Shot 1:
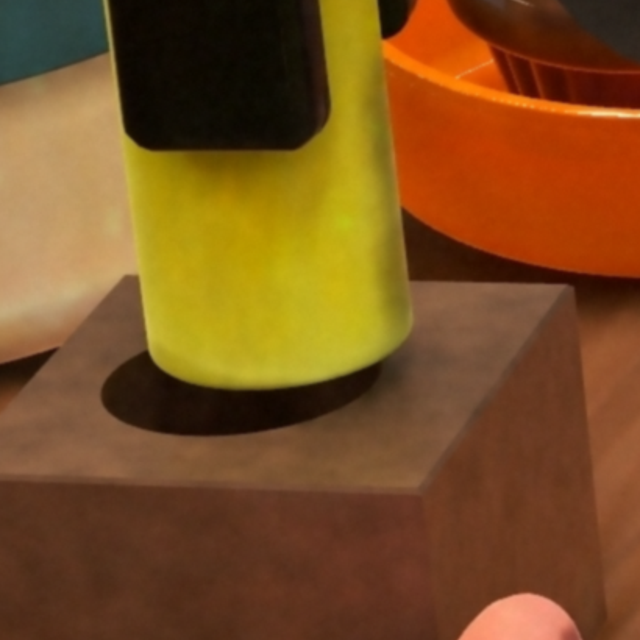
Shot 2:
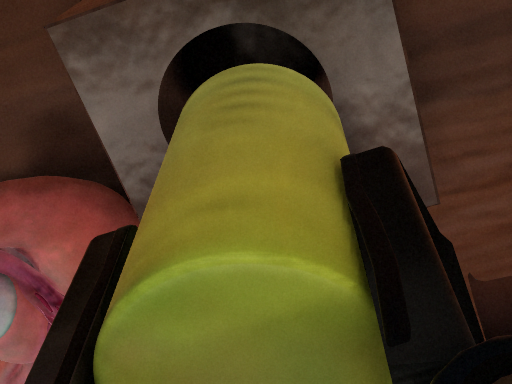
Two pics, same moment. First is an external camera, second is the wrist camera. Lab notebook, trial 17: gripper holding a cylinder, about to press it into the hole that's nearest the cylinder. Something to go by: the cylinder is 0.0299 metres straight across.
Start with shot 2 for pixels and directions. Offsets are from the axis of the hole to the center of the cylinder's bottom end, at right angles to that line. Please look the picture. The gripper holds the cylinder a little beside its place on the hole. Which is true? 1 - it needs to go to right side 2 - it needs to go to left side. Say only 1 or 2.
2

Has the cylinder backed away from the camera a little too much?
Yes
